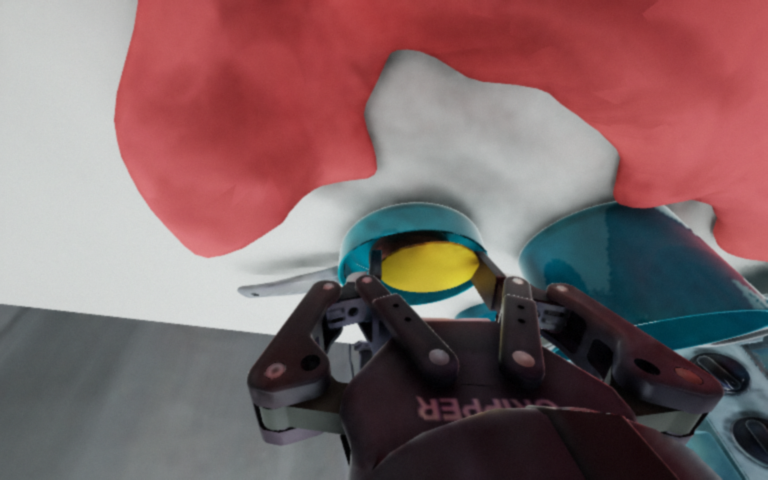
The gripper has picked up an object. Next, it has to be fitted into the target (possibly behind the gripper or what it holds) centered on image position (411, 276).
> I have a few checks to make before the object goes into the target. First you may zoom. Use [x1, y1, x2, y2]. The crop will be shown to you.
[190, 20, 570, 400]
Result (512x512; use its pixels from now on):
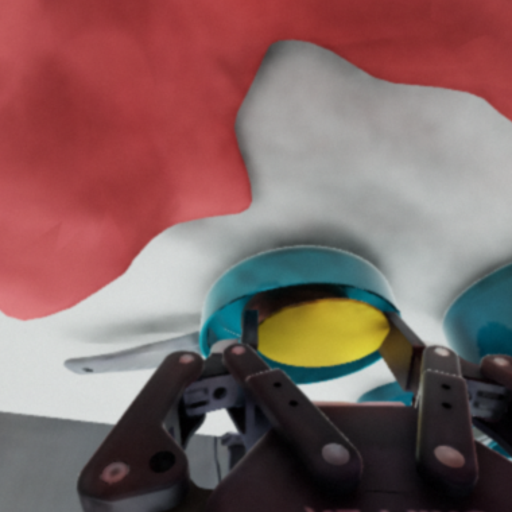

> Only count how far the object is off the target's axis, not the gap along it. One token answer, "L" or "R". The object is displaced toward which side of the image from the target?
R

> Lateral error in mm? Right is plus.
11.4 mm

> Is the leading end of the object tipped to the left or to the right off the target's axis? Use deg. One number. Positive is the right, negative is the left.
+2

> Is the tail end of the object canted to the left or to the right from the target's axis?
Left

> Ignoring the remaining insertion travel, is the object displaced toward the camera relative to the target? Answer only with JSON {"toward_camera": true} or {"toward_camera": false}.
{"toward_camera": true}

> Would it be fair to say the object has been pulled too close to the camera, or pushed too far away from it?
pulled

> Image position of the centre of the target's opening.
(299, 345)

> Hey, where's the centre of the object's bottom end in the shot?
(319, 335)

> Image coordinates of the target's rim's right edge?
(399, 333)

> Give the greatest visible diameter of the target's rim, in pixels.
199 px

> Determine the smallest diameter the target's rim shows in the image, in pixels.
96 px

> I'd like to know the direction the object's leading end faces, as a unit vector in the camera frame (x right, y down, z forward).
[0.00, -0.81, 0.58]

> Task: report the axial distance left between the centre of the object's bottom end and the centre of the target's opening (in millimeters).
7.9 mm
